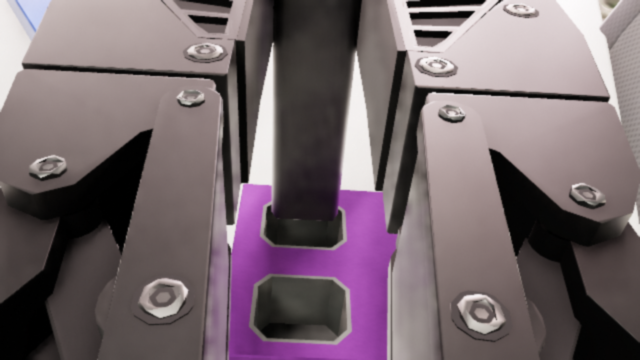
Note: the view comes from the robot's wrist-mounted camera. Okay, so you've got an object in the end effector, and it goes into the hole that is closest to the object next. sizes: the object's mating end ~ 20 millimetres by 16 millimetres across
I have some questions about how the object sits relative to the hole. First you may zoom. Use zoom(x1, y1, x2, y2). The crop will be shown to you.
zoom(140, 0, 440, 300)
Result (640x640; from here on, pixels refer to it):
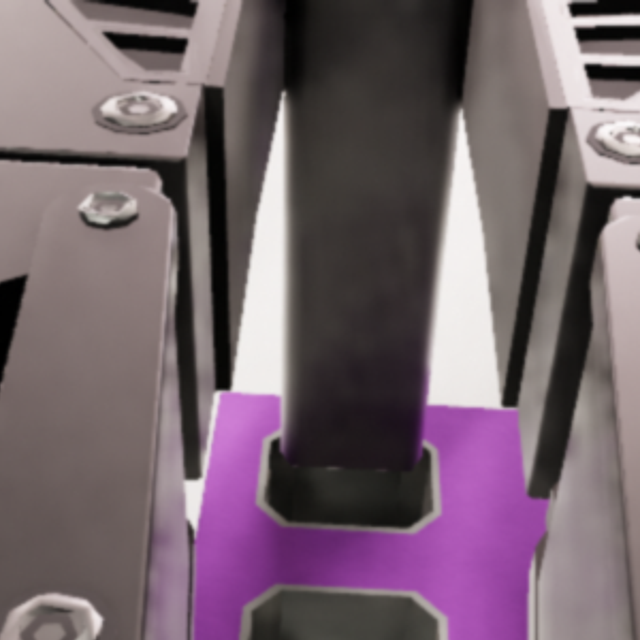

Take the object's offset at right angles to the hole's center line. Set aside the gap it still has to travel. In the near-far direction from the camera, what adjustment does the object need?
Move it nearer the camera.

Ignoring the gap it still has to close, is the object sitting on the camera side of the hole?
No

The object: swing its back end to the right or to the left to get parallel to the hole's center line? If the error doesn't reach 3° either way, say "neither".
neither
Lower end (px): (351, 445)
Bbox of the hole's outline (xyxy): [265, 427, 433, 528]
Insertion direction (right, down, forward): [-0.08, 0.77, 0.63]
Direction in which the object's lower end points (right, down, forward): [-0.06, 0.78, 0.63]
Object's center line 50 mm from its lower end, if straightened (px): (377, 136)
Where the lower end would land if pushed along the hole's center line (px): (350, 453)
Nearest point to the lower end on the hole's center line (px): (350, 468)
